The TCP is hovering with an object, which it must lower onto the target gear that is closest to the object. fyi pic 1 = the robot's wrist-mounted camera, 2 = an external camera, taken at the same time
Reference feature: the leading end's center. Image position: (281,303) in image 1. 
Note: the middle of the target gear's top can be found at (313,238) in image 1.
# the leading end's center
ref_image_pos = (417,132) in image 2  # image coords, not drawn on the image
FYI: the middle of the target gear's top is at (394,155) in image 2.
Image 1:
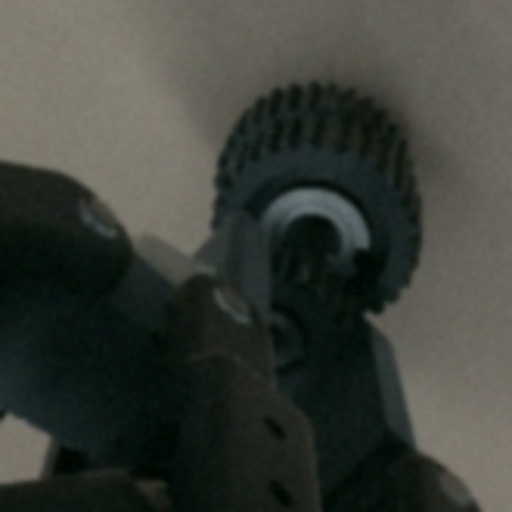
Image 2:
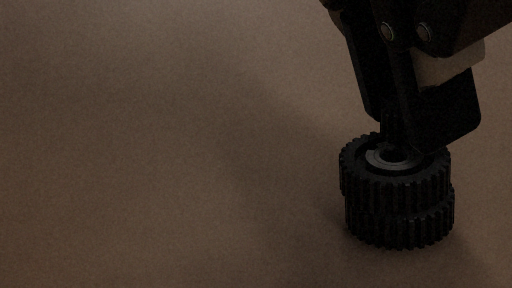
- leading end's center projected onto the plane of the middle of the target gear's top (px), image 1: (284,293)
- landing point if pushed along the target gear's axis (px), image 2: (417,140)
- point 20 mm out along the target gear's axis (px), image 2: (393,94)
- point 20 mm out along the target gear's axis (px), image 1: (296,311)

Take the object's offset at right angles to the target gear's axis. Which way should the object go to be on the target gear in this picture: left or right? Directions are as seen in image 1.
right

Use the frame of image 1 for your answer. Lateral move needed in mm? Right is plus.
2.3 mm
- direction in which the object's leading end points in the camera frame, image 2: [0.07, 0.87, 0.50]
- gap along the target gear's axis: 2.8 mm

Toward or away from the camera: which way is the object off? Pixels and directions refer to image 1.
Away from the camera

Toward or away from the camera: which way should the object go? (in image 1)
Toward the camera
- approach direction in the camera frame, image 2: [0.08, 0.87, 0.49]
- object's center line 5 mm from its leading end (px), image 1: (276,321)
